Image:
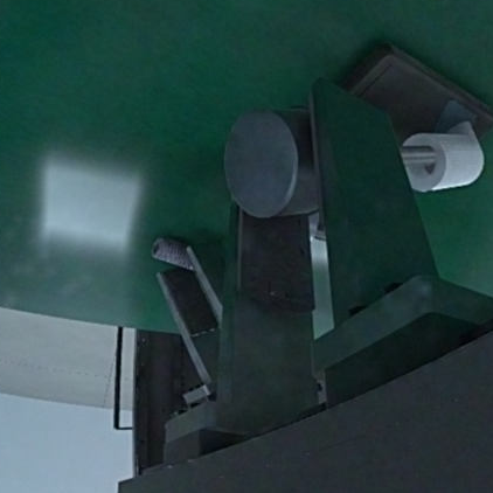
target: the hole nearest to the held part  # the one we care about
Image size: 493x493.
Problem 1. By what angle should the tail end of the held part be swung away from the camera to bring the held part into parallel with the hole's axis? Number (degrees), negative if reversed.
0.8
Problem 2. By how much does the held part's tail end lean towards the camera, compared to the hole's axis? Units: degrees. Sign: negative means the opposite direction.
0.8
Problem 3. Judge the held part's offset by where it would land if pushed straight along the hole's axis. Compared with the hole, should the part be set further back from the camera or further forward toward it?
Further back
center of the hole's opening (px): (421, 162)
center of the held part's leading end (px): (427, 155)
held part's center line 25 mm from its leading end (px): (394, 156)
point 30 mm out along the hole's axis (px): (379, 165)
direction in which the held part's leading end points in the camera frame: [0.66, -0.04, 0.75]
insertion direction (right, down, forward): [0.67, -0.04, 0.74]
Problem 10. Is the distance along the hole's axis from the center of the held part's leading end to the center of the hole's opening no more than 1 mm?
yes
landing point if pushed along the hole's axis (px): (427, 155)
